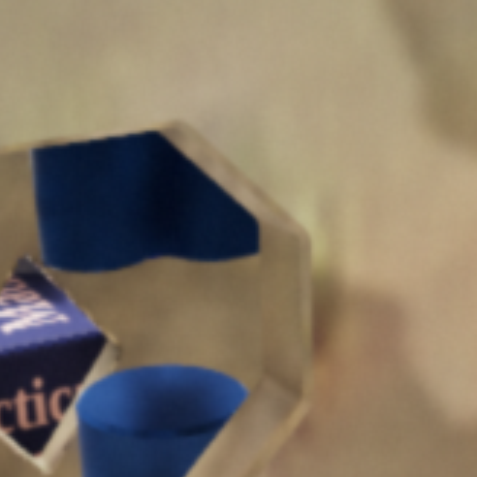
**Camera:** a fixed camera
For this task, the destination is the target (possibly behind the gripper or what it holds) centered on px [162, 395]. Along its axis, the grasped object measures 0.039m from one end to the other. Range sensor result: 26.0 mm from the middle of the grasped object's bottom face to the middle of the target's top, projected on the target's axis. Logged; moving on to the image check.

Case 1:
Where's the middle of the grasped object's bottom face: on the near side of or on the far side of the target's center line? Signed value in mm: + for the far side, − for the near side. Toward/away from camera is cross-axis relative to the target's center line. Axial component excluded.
5.9
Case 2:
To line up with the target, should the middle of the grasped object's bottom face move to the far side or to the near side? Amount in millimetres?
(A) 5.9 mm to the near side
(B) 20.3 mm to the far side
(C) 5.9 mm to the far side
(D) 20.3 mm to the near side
A
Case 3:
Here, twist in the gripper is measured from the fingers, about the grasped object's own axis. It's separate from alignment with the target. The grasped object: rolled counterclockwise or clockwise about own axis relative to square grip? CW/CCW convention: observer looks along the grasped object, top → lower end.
Counterclockwise
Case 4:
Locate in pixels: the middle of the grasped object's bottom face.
[153, 234]
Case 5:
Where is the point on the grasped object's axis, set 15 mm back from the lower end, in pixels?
[147, 143]
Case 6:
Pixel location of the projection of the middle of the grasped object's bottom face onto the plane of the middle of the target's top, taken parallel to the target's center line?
[162, 381]
